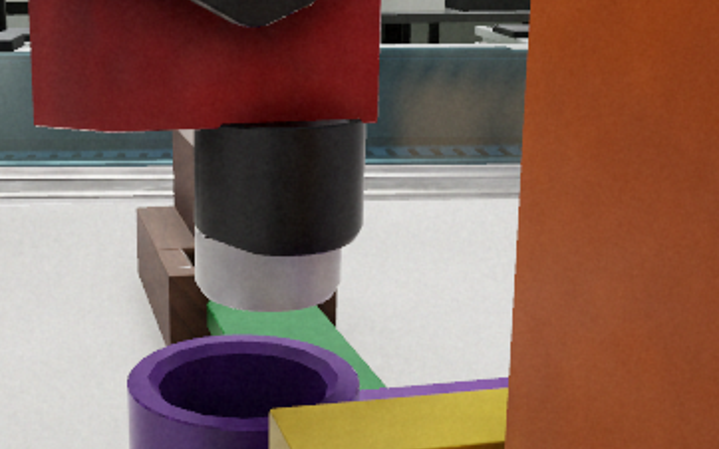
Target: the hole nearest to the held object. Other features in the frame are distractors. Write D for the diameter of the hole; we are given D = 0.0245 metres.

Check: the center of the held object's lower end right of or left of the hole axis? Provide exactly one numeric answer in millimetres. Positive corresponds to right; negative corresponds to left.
4
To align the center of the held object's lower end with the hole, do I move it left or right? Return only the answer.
Left
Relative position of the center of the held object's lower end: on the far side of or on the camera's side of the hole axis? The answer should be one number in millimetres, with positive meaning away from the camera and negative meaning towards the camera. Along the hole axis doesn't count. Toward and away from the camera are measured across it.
1
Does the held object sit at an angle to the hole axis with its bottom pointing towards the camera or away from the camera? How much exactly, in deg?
0°
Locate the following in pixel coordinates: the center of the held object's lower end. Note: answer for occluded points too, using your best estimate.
[267, 290]
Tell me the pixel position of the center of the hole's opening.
[243, 376]
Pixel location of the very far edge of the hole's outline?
[244, 342]
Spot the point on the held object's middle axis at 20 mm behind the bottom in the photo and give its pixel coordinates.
[268, 154]
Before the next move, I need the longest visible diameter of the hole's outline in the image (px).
180 px
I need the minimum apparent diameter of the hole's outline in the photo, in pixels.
73 px
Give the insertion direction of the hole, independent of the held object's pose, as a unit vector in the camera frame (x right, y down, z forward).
[0.01, 0.98, 0.22]
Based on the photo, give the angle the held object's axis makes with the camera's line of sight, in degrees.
71°
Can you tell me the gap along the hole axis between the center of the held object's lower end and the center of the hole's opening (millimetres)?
13 mm
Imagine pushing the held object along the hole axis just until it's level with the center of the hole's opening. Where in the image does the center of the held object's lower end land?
[267, 374]
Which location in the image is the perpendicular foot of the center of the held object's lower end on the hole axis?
[242, 292]
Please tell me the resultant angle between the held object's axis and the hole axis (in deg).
0°
